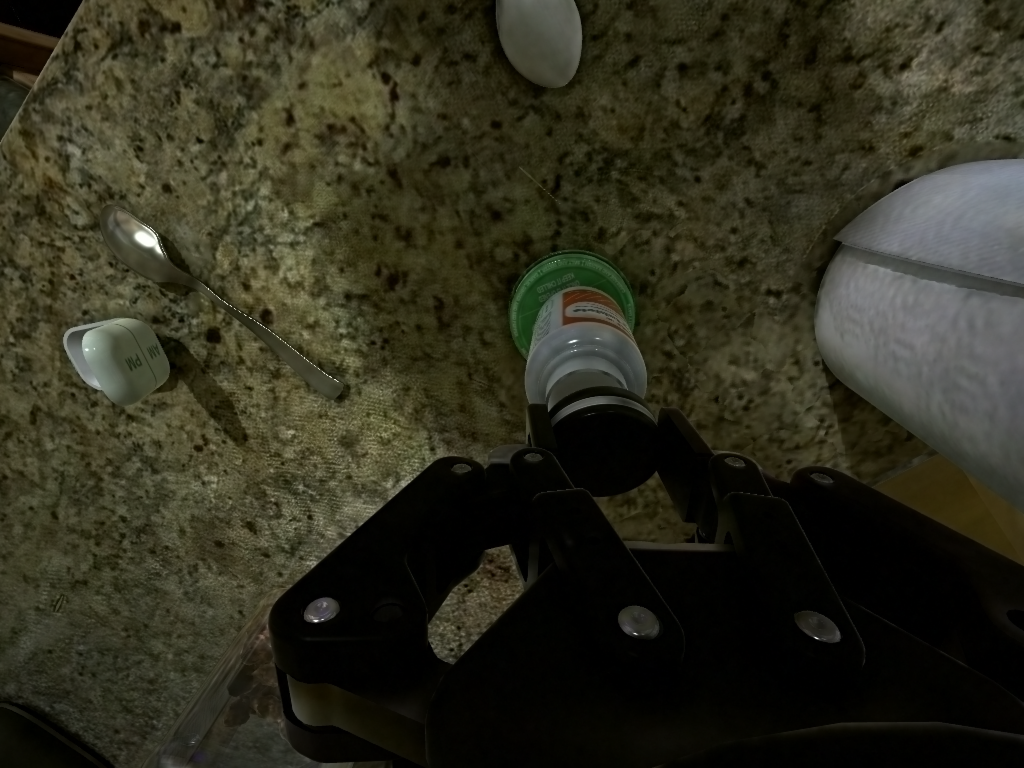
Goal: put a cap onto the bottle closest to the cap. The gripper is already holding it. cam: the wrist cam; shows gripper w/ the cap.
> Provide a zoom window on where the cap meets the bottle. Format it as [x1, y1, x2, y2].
[500, 290, 690, 480]
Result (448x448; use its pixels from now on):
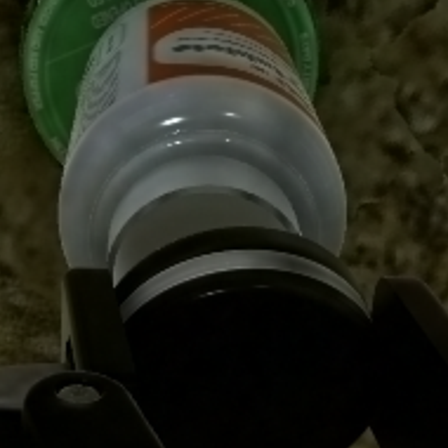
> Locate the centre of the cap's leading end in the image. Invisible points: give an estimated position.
x=231, y=330
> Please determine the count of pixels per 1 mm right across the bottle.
6.5
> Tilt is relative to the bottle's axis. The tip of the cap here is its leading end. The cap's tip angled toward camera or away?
toward
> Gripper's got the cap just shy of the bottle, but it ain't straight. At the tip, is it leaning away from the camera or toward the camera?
Toward
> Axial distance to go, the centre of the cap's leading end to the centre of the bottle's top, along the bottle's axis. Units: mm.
8 mm
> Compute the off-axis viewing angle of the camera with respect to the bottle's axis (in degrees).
26°
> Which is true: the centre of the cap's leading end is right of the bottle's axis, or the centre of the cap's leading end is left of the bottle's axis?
right
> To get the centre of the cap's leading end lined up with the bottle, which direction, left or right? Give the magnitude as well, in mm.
left, 3 mm
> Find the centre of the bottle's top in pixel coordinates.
x=206, y=279
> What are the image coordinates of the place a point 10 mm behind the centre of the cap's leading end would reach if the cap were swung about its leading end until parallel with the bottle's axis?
x=235, y=363
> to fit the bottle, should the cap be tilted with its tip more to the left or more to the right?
right
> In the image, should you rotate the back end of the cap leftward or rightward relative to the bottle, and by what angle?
Leftward, 2°
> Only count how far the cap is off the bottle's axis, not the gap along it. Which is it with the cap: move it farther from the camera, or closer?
Move it closer to the camera, 5 mm.
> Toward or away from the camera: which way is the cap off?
Away from the camera
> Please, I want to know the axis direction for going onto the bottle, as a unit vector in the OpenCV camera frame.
[0.10, -0.39, 0.92]
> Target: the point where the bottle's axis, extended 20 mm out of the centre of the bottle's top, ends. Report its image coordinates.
x=213, y=341
